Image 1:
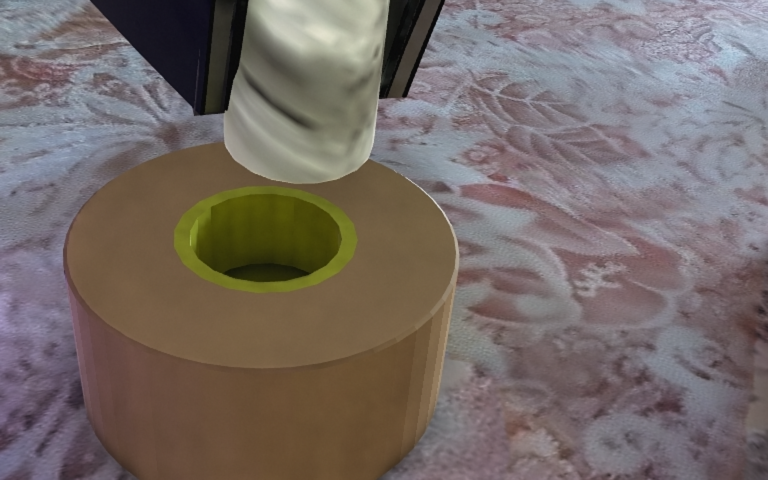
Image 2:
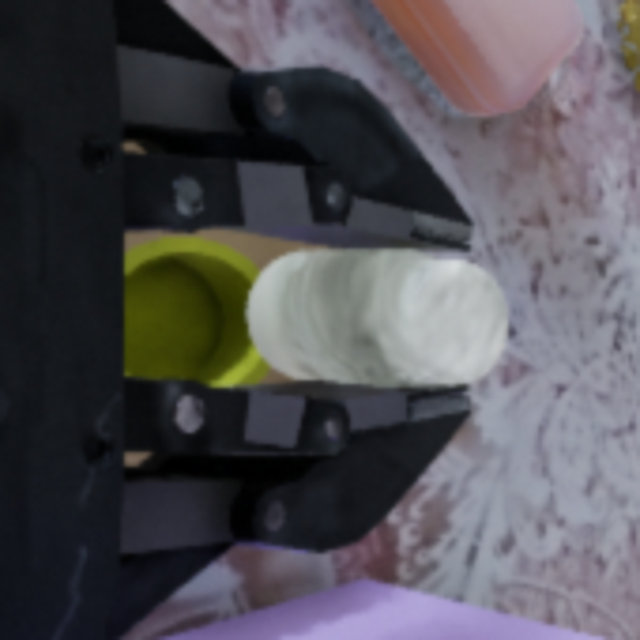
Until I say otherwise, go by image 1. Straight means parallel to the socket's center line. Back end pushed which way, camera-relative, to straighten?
Away from the camera.
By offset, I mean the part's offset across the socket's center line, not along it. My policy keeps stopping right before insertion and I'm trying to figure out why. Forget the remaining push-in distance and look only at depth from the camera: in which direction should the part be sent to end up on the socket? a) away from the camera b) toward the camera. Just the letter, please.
a
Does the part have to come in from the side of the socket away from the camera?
No
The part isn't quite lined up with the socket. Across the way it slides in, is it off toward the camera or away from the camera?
toward
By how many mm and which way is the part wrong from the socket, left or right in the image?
5.6 mm right
